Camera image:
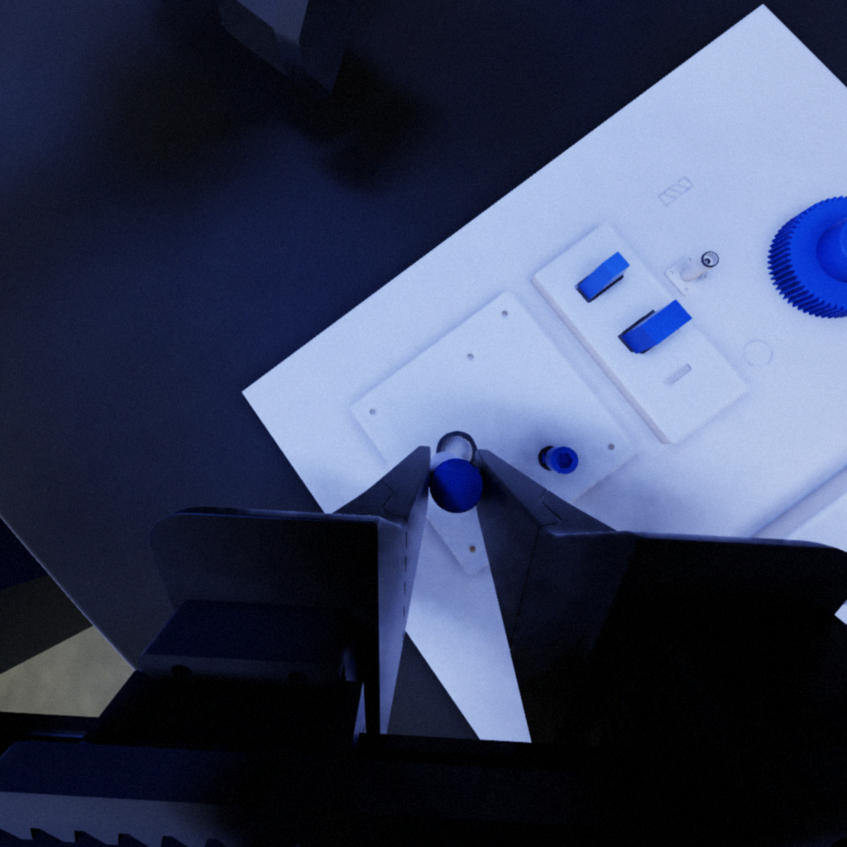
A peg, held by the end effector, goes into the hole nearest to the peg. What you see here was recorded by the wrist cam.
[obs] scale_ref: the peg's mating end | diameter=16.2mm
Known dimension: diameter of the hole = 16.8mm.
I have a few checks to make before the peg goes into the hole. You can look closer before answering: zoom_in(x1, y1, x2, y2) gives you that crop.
zoom_in(390, 440, 490, 540)
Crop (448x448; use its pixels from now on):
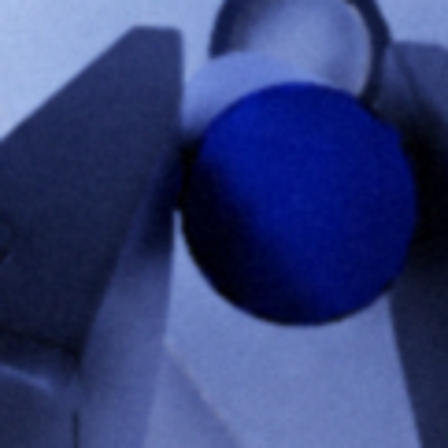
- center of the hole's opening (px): (300, 53)
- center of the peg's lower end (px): (248, 130)
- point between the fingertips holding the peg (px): (260, 96)
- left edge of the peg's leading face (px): (169, 130)
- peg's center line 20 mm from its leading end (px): (264, 152)
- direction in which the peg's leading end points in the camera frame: [0.00, 0.05, 1.00]
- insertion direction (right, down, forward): [0.05, 0.07, 1.00]
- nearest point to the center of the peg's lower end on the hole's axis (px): (313, 59)
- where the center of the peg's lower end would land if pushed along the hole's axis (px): (245, 113)
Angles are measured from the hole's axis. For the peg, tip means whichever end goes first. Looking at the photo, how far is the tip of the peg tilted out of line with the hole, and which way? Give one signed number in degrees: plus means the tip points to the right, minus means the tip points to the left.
-3.0°
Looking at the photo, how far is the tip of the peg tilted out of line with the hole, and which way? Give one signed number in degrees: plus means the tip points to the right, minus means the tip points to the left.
-3.0°
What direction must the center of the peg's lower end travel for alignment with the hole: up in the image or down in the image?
up
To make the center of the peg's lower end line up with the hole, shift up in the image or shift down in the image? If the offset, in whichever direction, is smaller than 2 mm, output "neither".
up
